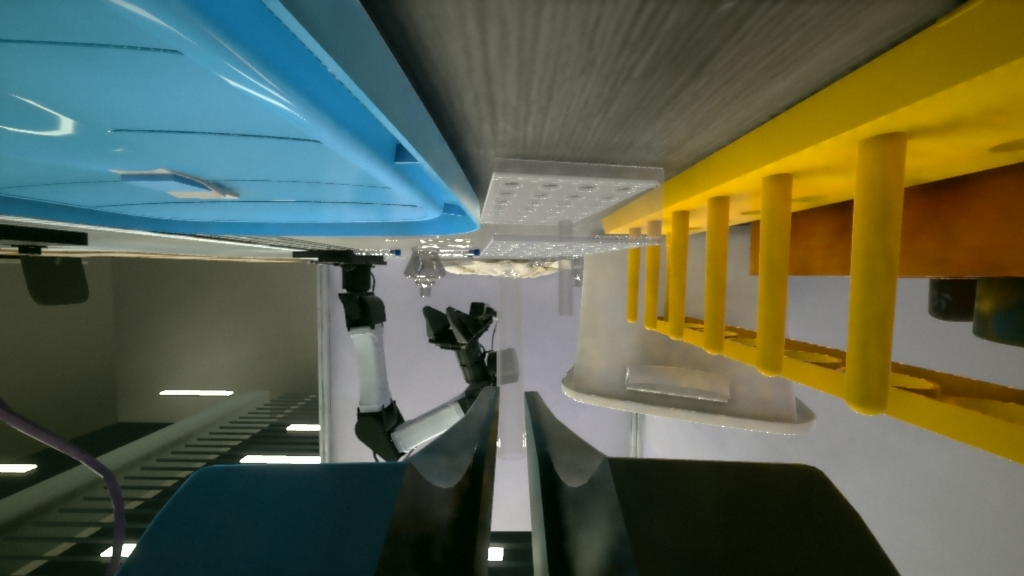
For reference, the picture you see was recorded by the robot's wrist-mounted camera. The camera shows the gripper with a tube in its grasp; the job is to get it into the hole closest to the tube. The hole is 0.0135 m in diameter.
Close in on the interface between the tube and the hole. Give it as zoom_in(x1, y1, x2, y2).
zoom_in(420, 200, 580, 360)
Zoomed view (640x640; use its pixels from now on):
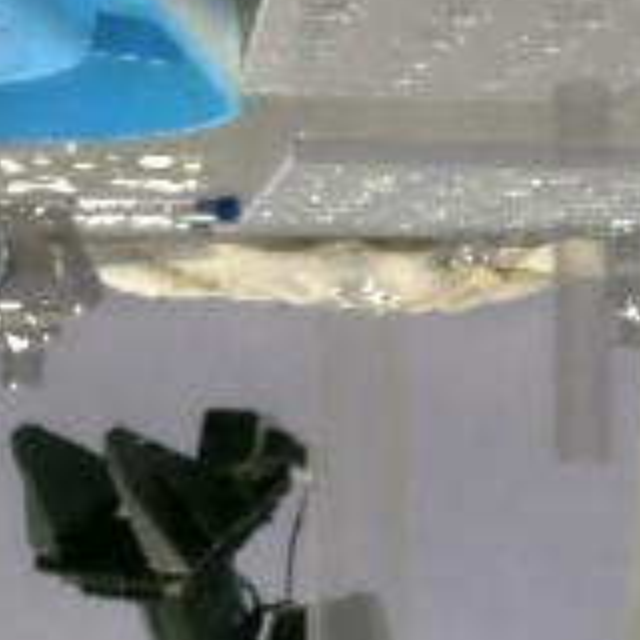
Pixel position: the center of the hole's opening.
[363, 176]
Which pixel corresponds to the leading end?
[361, 279]
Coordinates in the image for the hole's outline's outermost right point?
[421, 177]
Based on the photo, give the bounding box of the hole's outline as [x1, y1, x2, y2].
[305, 171, 421, 182]
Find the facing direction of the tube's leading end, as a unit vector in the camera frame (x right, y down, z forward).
[-0.01, -0.98, 0.18]
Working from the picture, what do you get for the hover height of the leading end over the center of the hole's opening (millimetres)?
12.1
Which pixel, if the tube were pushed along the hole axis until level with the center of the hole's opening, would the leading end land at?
[362, 171]
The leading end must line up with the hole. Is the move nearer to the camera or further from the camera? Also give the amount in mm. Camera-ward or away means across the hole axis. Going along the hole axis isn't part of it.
Can't tell exactly from this view: somewhere between 8.0 mm nearer and 14.0 mm further. A closer look or another angle would help.
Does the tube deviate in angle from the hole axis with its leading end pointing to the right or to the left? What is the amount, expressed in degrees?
1° left
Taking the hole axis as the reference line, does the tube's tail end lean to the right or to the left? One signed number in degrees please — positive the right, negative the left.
1
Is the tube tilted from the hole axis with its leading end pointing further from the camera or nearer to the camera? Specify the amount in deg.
13° further
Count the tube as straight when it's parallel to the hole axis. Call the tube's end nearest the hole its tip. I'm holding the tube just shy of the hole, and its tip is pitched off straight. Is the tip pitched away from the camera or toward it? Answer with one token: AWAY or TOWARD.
AWAY
